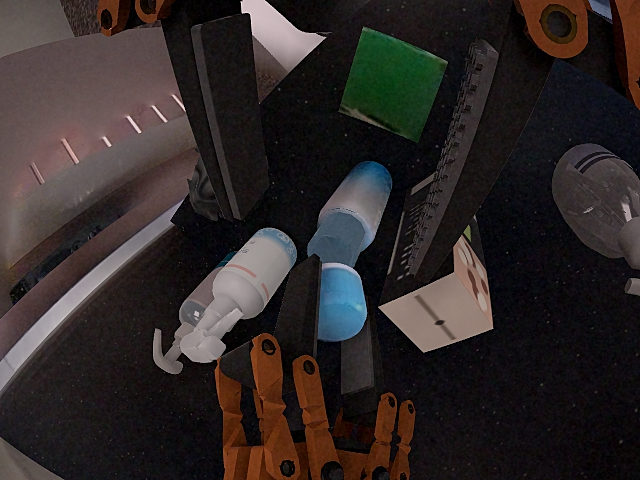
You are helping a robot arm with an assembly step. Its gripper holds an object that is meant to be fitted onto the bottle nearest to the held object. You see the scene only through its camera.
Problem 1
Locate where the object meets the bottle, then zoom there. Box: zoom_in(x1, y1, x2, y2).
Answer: zoom_in(260, 190, 400, 330)
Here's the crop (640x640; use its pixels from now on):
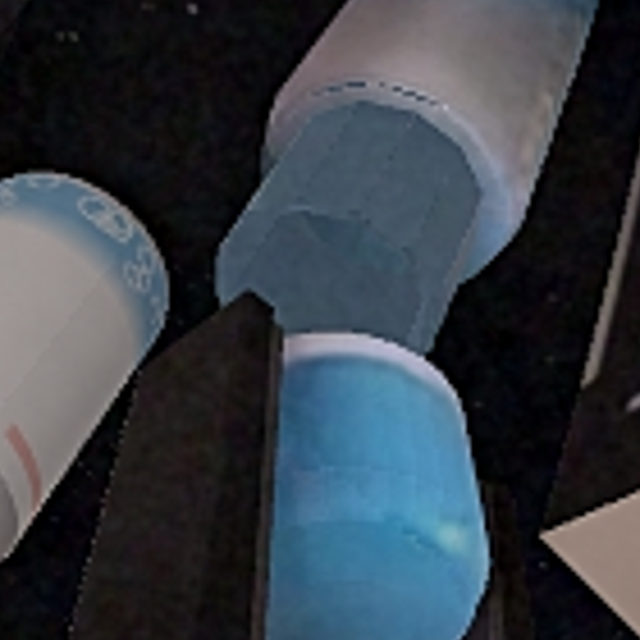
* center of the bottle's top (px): [322, 301]

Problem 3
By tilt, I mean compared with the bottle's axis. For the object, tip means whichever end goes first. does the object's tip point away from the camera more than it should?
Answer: yes

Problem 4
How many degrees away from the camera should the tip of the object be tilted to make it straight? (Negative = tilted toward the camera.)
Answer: -9°

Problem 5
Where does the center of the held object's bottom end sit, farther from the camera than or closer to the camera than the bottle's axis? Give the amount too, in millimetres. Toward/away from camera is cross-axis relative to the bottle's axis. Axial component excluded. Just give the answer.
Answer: farther, 9.3 mm

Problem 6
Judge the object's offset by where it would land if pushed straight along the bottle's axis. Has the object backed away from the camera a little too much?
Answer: Yes
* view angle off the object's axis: 43°
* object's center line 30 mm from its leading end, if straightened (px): [244, 606]

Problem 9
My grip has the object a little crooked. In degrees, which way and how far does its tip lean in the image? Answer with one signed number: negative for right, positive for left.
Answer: 20°

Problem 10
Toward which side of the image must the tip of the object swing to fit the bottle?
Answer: Right

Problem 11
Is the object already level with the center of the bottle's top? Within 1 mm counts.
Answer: no
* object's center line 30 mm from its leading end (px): [337, 613]

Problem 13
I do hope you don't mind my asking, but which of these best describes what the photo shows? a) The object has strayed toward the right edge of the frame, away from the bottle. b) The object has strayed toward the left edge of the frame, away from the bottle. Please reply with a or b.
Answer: a

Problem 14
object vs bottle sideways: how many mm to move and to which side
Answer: 9.2 mm, left
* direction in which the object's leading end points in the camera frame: [-0.02, -0.55, 0.83]
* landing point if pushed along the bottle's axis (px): [358, 373]
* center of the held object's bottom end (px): [324, 443]
